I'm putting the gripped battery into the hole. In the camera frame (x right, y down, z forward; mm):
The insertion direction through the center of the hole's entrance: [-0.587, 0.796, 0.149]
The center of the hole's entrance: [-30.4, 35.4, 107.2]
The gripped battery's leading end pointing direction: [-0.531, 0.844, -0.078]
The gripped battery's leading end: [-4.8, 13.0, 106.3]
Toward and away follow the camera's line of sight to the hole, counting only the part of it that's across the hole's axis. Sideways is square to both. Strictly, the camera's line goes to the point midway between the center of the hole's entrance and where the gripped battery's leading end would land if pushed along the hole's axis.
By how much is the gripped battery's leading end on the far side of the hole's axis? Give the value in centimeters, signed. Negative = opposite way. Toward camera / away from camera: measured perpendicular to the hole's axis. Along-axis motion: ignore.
+0.41

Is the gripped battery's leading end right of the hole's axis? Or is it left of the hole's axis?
Right

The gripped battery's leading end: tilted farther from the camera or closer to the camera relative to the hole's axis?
Closer
